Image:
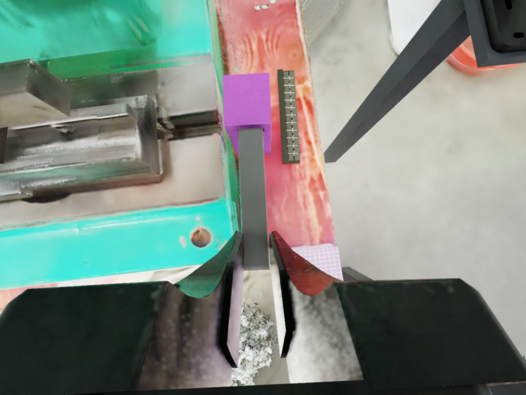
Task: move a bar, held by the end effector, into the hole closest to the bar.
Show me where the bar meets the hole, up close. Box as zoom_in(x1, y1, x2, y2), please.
zoom_in(200, 70, 350, 220)
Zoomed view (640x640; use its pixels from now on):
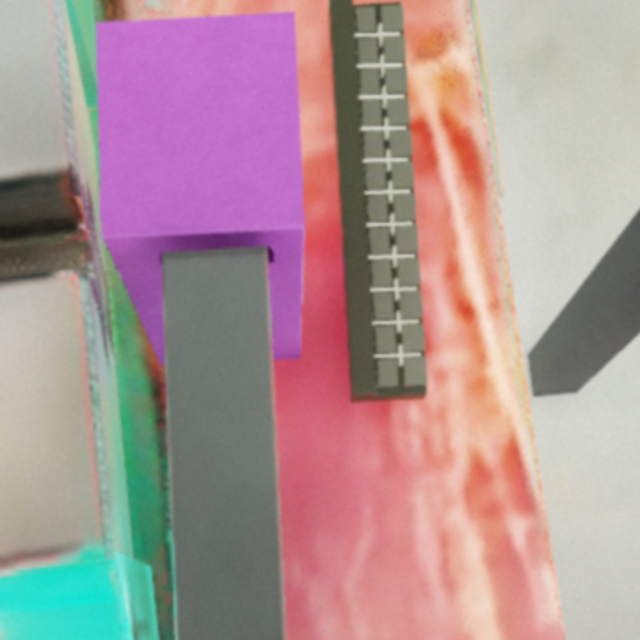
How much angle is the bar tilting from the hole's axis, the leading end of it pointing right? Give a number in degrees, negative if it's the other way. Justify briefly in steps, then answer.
Leading end at [214, 251]
50 mm back along its center line: [227, 559]
If it were straight, that would be at [226, 560]
The difference has a component of 1.5 px right
At about 6.45 px/mm, that's 1.5 / 6.45 = 0.2 mm
Its back end leans asin(0.2 / 50) = 0° that way
Answer: 0
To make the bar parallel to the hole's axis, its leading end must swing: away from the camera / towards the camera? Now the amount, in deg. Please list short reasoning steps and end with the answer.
If it were straight, the bar would be seen about 67° from end-on
It's seen about 66° from end-on
Its back end leans 67 - 66 = 1° towards the camera, so its leading end points away from the camera
Answer: 1° towards
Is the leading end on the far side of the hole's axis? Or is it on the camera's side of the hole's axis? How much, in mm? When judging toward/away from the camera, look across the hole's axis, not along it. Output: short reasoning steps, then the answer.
Leading end at [214, 251], hole at [216, 257]
Gap along the axis ≈ 2.4 mm
Pushed straight in, it lands at [214, 236]
Its miss has a component of 21.1 px towards the camera
Scale that way ≈ 2.46 px/mm
Offset = 21.1 / 2.46 = 8.6 mm
Answer: 8.6 mm to the camera's side
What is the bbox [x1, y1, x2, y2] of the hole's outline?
[158, 247, 274, 267]
